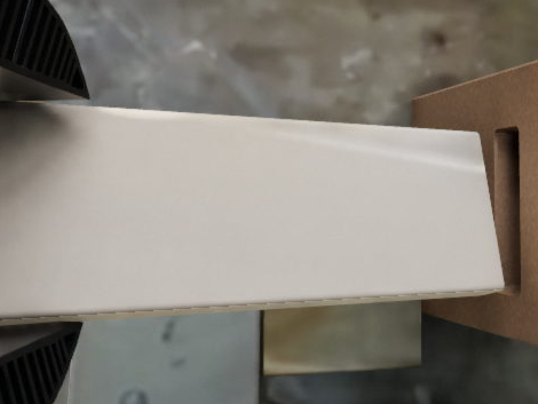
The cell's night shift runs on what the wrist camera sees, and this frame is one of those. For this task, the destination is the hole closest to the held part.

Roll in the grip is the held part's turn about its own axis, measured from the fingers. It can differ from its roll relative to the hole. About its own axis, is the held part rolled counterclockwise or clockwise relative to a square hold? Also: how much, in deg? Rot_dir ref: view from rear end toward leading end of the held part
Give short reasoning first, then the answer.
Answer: Across its leading end, its midline runs from (466, 136) to (492, 293)
Square in the fingers, that would run from (479, 132) to (478, 293)
So it's rolled about 15° counterclockwise
=> counterclockwise, 15 deg
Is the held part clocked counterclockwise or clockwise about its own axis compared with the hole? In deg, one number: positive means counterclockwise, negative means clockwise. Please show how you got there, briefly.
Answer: Across its leading end, its midline runs from (466, 136) to (492, 293)
Matched to the hole, that would run from (478, 133) to (479, 293)
So it's rolled about 14° counterclockwise
=> 14
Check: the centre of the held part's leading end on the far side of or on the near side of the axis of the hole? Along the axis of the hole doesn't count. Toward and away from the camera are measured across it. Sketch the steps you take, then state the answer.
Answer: Leading end at (479, 213), hole at (507, 210)
Gap along the axis ≈ 8.4 mm
Pushed straight in, it lands at (504, 212)
Its miss has a component of 3.0 px to the far side
Scale that way ≈ 1.72 px/mm
Offset = 3.0 / 1.72 = 1.7 mm
=> far side
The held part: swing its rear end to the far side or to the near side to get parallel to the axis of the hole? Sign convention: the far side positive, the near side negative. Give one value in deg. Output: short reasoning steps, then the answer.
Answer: If it were straight, the held part would be seen about 61° from end-on
It's seen about 51° from end-on
Its rear end leans 61 - 51 = 10° to the near side, so its leading end points to the far side
=> 10
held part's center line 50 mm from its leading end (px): (330, 212)
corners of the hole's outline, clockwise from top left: (493, 129), (518, 125), (521, 297), (495, 292)
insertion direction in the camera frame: [0.94, 0.01, 0.34]
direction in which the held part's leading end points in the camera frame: [0.86, 0.03, 0.51]
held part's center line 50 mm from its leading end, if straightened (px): (317, 214)
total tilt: 11 deg
